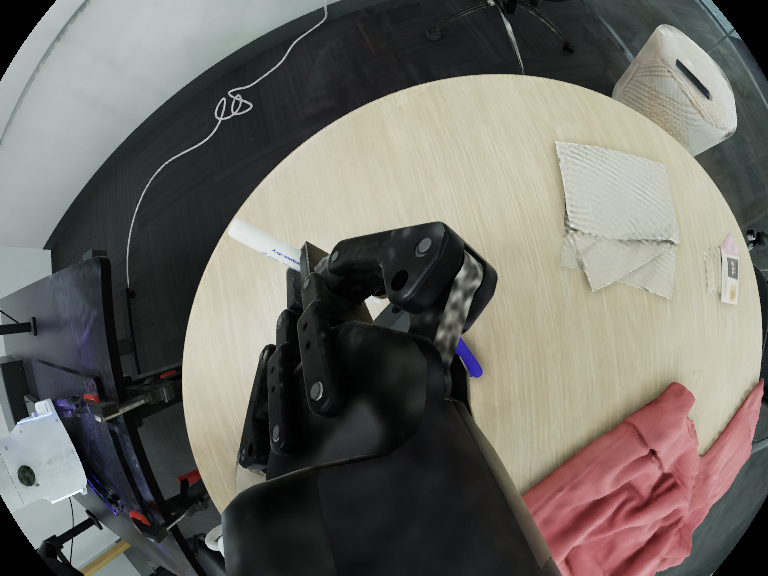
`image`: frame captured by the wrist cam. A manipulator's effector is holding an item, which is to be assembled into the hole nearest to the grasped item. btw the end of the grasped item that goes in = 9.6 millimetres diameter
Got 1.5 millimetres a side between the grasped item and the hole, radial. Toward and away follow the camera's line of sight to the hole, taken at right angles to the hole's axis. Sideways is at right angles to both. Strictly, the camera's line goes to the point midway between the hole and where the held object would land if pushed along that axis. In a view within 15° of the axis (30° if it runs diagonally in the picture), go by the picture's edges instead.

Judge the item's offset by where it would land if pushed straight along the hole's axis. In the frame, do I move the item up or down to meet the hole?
up
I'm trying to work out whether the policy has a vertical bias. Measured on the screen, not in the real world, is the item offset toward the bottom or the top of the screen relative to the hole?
Bottom
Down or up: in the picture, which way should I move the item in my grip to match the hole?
up
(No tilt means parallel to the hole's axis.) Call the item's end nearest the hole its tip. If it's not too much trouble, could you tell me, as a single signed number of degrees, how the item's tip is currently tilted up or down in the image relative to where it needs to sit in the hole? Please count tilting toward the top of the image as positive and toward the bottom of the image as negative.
+13.3°
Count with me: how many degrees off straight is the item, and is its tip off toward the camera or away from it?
10.7 degrees, away from the camera.
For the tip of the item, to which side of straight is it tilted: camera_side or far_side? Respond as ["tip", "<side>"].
["tip", "far_side"]
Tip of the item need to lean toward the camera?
Yes
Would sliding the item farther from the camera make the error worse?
No
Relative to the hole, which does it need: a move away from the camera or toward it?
away
